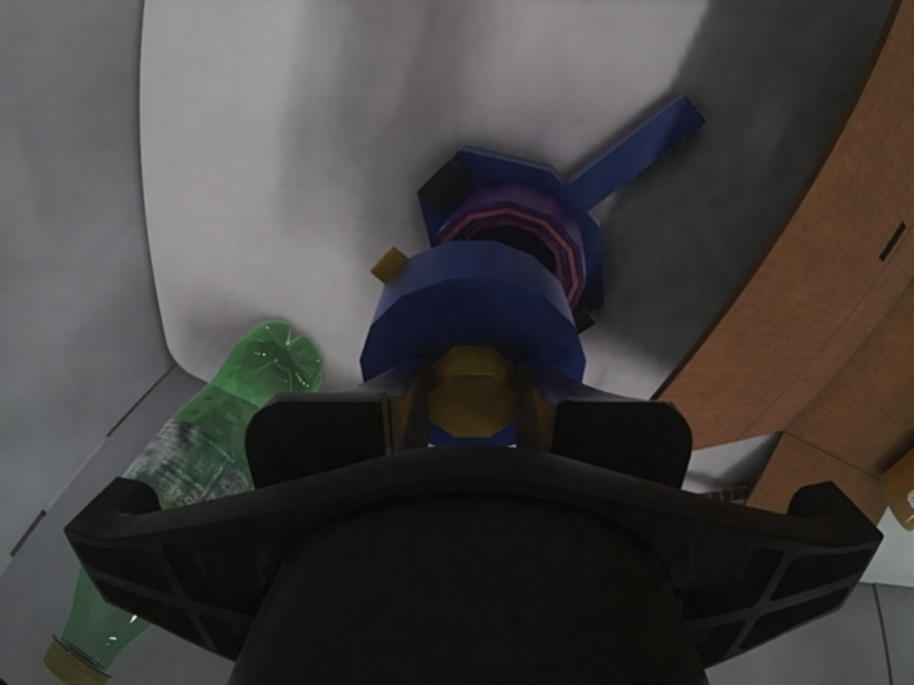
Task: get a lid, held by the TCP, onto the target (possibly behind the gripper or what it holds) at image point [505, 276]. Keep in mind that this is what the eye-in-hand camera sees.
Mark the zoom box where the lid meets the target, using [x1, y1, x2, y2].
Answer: [290, 180, 690, 580]
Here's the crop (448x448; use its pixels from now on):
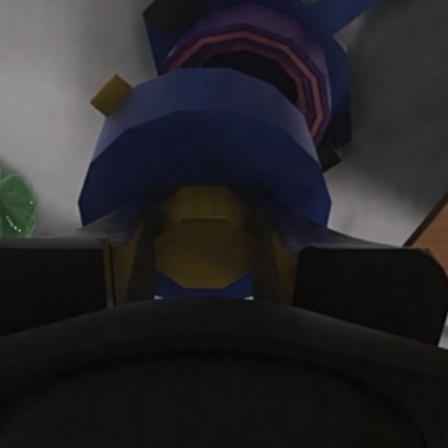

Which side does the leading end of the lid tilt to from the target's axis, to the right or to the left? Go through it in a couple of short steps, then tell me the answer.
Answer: Leading end at [205, 168]
30 mm back along its center line: [204, 231]
If it were straight, that would be at [182, 230]
The difference has a component of 20.9 px to the right
At about 3.64 px/mm, that's 20.9 / 3.64 = 5.7 mm
Its tail end leans asin(5.7 / 30) = 11° that way, so its leading end points to the left
Final answer: left

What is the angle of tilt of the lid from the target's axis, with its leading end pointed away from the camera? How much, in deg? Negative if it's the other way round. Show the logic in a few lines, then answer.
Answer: Leading end at [205, 168]
30 mm back along its center line: [204, 231]
If it were straight, that would be at [182, 230]
The difference has a component of 4.4 px nearer to the camera
At about 2.63 px/mm, that's 4.4 / 2.63 = 1.7 mm
Its tail end leans asin(1.7 / 30) = 3° that way, so its leading end points further from the camera
Final answer: 3

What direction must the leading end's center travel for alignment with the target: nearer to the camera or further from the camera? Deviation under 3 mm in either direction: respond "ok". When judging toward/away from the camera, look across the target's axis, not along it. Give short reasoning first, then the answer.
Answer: Leading end at [205, 168], target at [241, 108]
Gap along the axis ≈ 26.2 mm
Pushed straight on, it lands at [219, 128]
Its miss has a component of 25.8 px further from the camera
Scale that way ≈ 2.41 px/mm
Offset = 25.8 / 2.41 = 10.7 mm
Final answer: nearer
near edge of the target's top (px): [268, 28]
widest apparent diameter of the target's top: 176 px
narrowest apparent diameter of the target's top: 153 px
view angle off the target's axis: 29°
